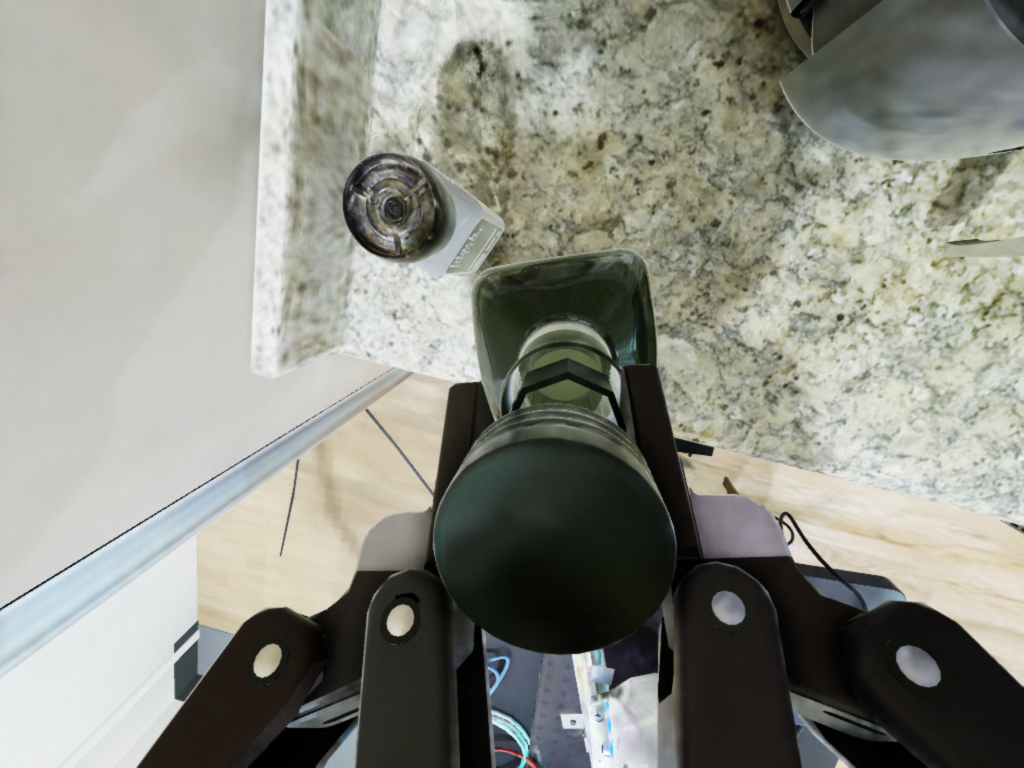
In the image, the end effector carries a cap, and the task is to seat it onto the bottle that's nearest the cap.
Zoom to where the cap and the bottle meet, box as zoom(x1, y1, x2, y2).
zoom(380, 270, 720, 610)
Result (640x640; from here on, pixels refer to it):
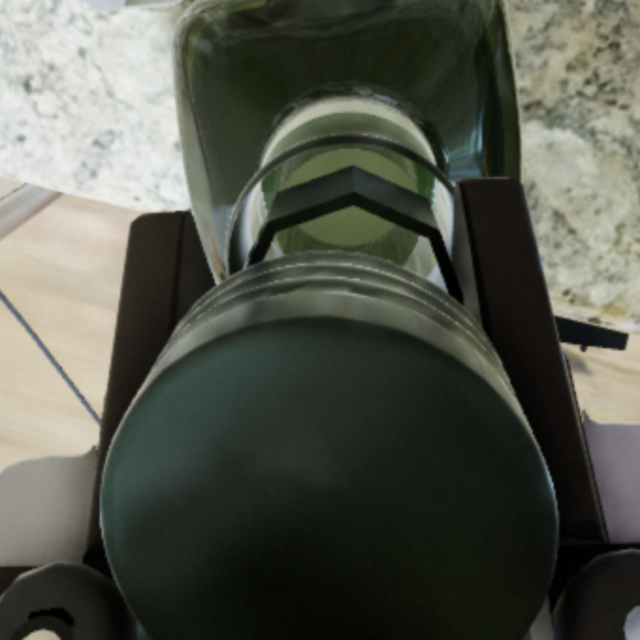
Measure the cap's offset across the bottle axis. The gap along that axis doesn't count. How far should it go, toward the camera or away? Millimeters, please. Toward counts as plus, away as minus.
+3 mm
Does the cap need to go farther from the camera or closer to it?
Closer to the camera, by 3 mm.
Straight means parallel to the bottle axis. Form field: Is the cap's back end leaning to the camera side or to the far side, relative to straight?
The back end leans 3° to the camera side.
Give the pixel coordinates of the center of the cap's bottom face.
(327, 418)
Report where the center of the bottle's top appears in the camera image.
(347, 306)
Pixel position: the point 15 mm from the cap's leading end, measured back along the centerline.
(321, 520)
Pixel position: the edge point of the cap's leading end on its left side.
(154, 409)
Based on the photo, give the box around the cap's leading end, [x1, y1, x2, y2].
[154, 247, 511, 573]
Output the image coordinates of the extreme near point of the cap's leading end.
(330, 247)
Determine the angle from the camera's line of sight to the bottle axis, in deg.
22°
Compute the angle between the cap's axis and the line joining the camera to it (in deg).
27°
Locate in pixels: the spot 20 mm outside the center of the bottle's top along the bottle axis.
(348, 394)
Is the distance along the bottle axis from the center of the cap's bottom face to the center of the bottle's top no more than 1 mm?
no
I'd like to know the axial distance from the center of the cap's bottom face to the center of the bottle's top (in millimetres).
20 mm
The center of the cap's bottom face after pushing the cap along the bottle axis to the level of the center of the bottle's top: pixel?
(331, 327)
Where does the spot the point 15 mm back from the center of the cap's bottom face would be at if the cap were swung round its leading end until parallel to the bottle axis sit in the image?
(323, 528)
